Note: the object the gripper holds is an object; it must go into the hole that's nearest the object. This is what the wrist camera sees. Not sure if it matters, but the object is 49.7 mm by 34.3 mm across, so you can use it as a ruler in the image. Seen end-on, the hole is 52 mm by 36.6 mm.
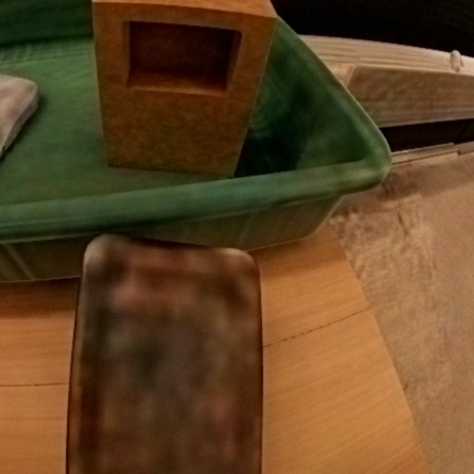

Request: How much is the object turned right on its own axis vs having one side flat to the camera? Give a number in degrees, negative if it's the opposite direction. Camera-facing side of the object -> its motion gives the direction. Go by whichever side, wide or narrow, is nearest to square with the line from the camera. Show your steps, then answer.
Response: Across its leading end, its midline runs from (94, 248) to (227, 263)
Square to the camera, that would run from (95, 253) to (231, 258)
So it's rolled about 13° right
Answer: 13

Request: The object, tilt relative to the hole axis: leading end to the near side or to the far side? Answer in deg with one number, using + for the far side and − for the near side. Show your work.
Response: If it were straight, the object would be seen about 65° from end-on
It's seen about 72° from end-on
Its back end leans 72 - 65 = 7° to the far side, so its leading end points to the near side
Answer: -7

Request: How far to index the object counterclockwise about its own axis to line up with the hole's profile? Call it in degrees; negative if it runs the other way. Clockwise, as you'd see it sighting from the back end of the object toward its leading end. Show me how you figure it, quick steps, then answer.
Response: Across its leading end, its midline runs from (94, 248) to (227, 263)
Matched to the hole, that would run from (95, 252) to (231, 259)
So it's rolled about 12° clockwise
Answer: 12

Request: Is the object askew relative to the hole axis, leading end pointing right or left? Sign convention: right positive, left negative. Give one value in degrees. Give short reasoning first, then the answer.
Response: Leading end at (163, 257)
50 mm back along its center line: (158, 417)
If it were straight, that would be at (152, 419)
The difference has a component of 6.2 px right
At about 3.69 px/mm, that's 6.2 / 3.69 = 1.7 mm
Its back end leans asin(1.7 / 50) = 2° that way, so its leading end points left
Answer: -2

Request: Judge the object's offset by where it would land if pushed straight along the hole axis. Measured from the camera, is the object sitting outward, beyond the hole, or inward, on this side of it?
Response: Outward

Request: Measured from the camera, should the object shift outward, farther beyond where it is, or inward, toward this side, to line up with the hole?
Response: Inward
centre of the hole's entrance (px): (179, 60)
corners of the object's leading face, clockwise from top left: (97, 227), (250, 246), (209, 276), (92, 263)
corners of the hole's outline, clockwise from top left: (121, 20), (242, 31), (229, 97), (123, 88)
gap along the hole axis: 86.8 mm
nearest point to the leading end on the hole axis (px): (165, 230)
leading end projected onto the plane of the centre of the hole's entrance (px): (176, 91)
